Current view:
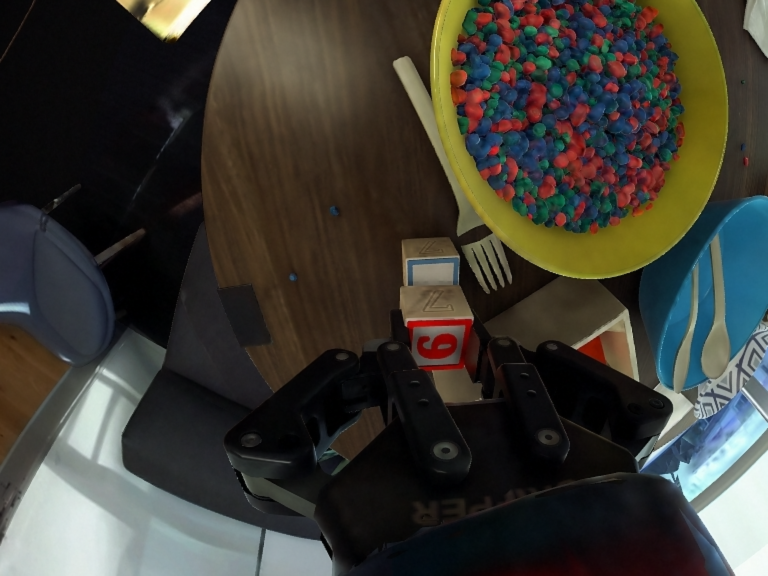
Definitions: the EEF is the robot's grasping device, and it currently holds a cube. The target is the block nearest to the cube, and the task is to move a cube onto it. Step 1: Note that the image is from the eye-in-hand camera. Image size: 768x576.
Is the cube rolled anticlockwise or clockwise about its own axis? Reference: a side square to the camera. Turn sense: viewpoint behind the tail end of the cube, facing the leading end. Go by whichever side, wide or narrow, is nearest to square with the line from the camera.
Clockwise
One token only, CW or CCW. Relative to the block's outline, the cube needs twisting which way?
CCW
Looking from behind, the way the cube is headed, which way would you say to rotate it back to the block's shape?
Counterclockwise.
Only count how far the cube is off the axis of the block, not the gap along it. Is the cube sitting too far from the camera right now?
Yes
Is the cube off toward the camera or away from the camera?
away from the camera
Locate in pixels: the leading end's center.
(428, 310)
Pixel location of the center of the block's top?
(433, 282)
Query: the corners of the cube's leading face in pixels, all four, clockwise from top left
(399, 285), (460, 284), (453, 332), (398, 334)
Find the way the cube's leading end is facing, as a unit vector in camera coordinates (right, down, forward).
[-0.03, -0.49, 0.87]
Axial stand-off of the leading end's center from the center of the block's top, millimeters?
18.0 mm
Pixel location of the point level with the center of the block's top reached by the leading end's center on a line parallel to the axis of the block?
(423, 292)
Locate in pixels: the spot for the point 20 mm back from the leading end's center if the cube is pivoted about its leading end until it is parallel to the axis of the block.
(434, 333)
